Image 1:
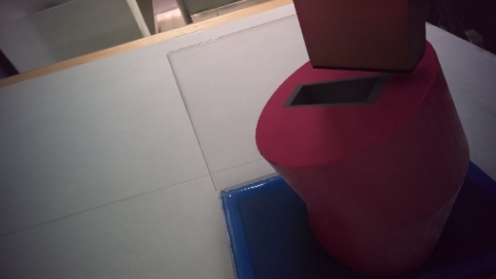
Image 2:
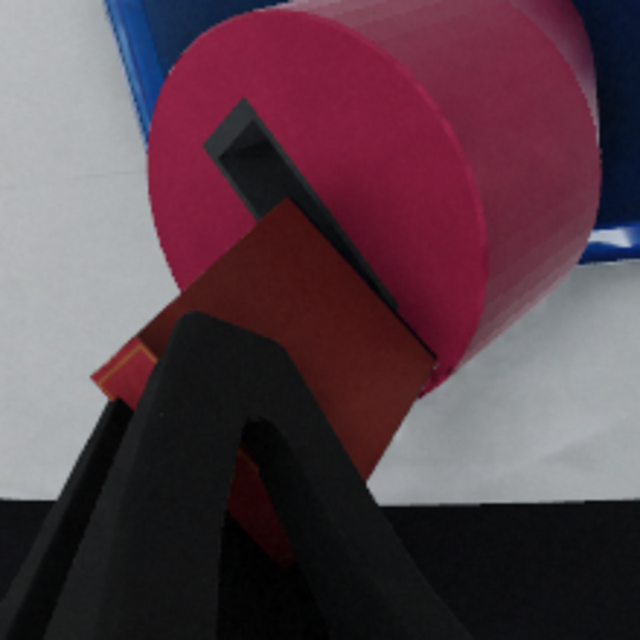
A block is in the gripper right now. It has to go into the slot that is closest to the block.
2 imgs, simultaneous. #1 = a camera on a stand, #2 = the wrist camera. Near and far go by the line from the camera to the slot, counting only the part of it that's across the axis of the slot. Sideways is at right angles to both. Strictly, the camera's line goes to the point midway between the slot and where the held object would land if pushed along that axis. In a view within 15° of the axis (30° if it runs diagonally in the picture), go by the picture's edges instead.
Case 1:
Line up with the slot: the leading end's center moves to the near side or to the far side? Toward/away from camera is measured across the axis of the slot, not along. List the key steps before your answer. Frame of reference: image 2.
Image 2: leading end at (343,294), slot at (296,222)
Image 1: leading end at (363,62), slot at (329,92)
Let g be the gap along the axis, d the offset away from image 2's camera, and s the offset downward in image 2
s ≈ 12.7 mm
In image 2 it looks -1.4 mm out along the axis: 0.68 g + 0.73 d - 0.04 s = -1.4
In image 1 it looks 2.3 mm out along the axis: 0.85 g - 0.29 d - 0.43 s = 2.3
Solving: g = 6.6 mm, d = -7.4 mm
Answer: far side

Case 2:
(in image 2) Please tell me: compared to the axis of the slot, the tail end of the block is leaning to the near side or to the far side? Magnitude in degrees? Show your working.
Leading end at (343,294)
10 mm back along its center line: (317,326)
If it were straight, that would be at (301,320)
The difference has a component of 9.6 px to the near side
At about 5.16 px/mm, that's 9.6 / 5.16 = 1.9 mm
Its tail end leans asin(1.9 / 10) = 11° that way, so its leading end points to the far side
Answer: 11 degrees to the near side

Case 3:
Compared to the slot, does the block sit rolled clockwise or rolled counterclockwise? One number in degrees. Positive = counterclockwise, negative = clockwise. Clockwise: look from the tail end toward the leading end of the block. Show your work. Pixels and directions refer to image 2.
Across its leading end, its midline runs from (268,212) to (416,375)
Matched to the slot, that would run from (267,214) to (418,373)
So it's rolled about 1° clockwise
Answer: -1

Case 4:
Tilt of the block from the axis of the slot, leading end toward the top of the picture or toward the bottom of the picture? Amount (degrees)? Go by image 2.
10 degrees up

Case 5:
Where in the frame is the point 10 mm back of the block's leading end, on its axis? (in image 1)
(358,32)

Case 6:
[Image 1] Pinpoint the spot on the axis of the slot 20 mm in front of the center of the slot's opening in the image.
(300,47)

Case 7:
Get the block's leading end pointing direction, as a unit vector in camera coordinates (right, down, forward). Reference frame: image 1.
[0.37, 0.72, 0.58]

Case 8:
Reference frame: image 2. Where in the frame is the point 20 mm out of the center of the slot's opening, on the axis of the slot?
(209,267)

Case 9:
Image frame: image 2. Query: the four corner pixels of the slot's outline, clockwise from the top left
(253,118), (381,291), (339,325), (217,159)

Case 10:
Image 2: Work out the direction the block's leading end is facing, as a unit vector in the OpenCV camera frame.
[0.39, -0.42, 0.82]

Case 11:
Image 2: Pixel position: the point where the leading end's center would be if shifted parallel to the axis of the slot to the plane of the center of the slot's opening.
(369,278)

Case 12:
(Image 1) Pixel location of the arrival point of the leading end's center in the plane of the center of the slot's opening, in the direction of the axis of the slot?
(371,78)
